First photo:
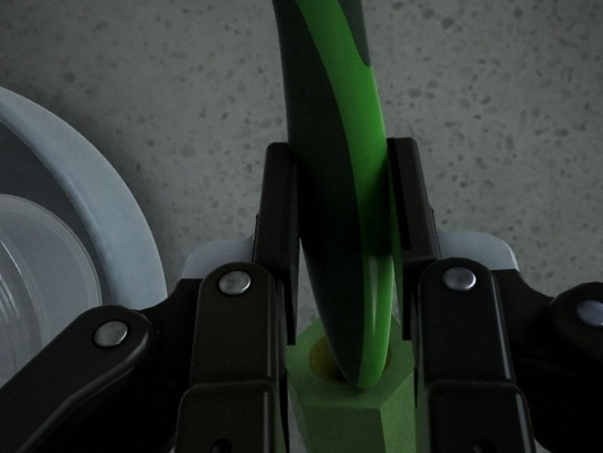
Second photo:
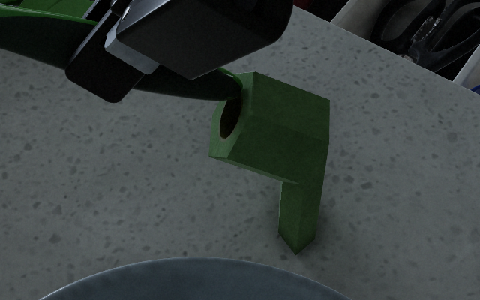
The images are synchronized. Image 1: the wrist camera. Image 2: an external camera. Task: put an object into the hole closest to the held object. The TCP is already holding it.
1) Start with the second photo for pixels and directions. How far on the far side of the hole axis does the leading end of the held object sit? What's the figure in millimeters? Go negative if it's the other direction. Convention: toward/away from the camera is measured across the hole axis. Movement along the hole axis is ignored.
-4

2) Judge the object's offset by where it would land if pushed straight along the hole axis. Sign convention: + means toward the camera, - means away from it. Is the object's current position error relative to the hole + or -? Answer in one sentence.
The error is +.

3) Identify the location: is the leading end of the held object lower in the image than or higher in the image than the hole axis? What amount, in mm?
10 mm higher

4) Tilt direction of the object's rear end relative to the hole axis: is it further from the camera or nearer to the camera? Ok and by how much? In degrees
5° further

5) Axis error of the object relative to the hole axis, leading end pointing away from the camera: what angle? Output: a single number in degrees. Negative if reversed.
-5

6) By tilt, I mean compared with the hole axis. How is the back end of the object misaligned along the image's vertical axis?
Tilted down

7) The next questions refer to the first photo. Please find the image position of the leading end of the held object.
(365, 383)

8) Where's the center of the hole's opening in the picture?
(349, 355)

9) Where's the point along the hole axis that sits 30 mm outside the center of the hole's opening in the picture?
(334, 266)

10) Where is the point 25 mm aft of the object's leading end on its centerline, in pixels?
(354, 299)

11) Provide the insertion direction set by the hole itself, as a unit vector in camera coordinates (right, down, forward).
[0.16, 0.81, 0.56]

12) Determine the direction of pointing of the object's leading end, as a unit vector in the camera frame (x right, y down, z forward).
[0.15, 0.88, 0.45]

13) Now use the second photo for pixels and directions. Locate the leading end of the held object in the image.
(242, 89)

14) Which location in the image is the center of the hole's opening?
(230, 114)

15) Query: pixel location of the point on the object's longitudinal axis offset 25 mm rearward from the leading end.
(177, 72)

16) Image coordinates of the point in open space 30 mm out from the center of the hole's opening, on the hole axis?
(156, 88)

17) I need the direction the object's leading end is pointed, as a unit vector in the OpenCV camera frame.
[0.93, 0.23, 0.28]

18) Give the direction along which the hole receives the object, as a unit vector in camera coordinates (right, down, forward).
[0.88, 0.30, 0.37]

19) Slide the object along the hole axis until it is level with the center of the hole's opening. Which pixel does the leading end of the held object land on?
(243, 90)

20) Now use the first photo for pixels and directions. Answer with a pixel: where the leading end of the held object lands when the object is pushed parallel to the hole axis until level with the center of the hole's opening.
(365, 385)

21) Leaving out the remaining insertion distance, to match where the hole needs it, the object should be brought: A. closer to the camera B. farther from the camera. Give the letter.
B

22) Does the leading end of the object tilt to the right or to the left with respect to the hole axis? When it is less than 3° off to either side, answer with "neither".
neither
